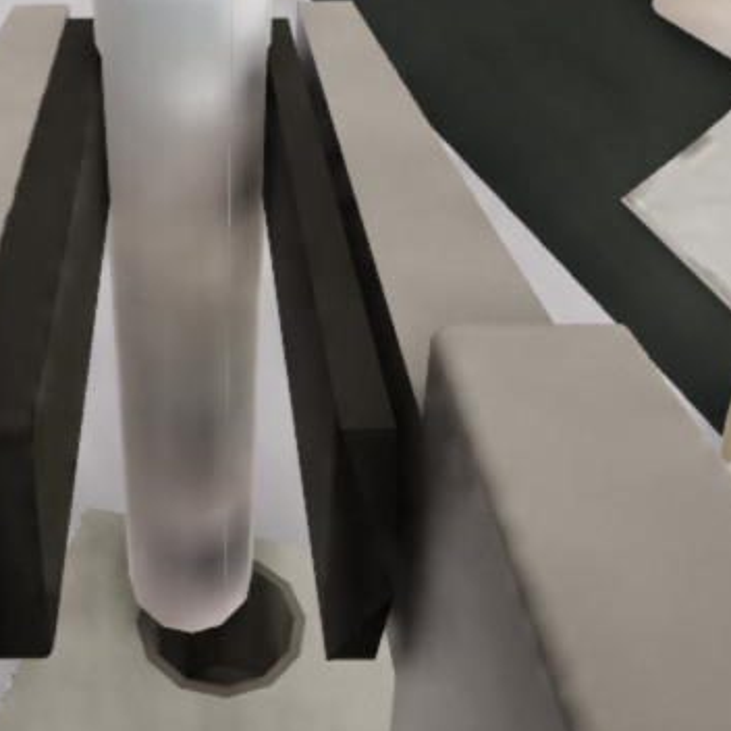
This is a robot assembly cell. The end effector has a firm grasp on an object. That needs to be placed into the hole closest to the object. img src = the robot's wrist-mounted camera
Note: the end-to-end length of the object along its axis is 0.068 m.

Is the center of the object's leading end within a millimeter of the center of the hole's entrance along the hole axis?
no
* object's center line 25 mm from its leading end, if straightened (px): [188, 379]
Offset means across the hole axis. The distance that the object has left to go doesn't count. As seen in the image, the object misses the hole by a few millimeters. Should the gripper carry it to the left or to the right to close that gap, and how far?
To the right, 3.0 mm
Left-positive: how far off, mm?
3.0 mm
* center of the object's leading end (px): [190, 582]
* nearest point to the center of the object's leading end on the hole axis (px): [221, 584]
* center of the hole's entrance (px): [221, 620]
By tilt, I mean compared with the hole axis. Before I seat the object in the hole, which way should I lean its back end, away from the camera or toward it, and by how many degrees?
Away from the camera, by 7 degrees.
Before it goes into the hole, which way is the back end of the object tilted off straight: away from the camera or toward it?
The back end is tilted 7° toward the camera.
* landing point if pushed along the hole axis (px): [191, 618]
